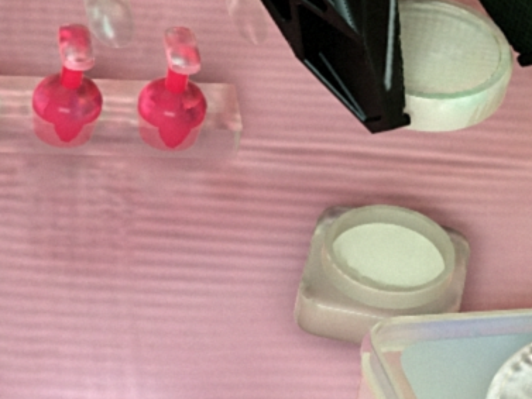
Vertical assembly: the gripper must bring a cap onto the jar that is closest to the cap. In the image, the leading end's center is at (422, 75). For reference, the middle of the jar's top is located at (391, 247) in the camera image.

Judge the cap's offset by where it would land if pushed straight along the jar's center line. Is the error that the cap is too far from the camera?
No

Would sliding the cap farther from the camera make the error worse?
No

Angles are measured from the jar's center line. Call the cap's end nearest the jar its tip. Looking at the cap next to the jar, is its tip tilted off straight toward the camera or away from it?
Its tip is tilted off away from the camera.

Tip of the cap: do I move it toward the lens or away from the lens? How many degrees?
Toward the lens, 1.6°

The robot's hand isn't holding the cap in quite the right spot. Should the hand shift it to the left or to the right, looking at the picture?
It should shift it to the right.

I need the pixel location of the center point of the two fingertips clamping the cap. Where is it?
(460, 100)

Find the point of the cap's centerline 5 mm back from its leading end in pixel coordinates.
(426, 53)

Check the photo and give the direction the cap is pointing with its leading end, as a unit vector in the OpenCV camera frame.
[-0.11, 0.74, 0.67]

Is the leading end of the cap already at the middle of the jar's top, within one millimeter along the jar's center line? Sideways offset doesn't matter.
no

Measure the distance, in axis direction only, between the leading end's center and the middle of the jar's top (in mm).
45.7 mm

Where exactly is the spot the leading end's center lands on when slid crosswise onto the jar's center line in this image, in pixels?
(434, 54)

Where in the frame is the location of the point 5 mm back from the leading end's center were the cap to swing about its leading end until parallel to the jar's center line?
(427, 52)

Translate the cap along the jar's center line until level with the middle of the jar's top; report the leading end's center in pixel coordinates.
(378, 269)
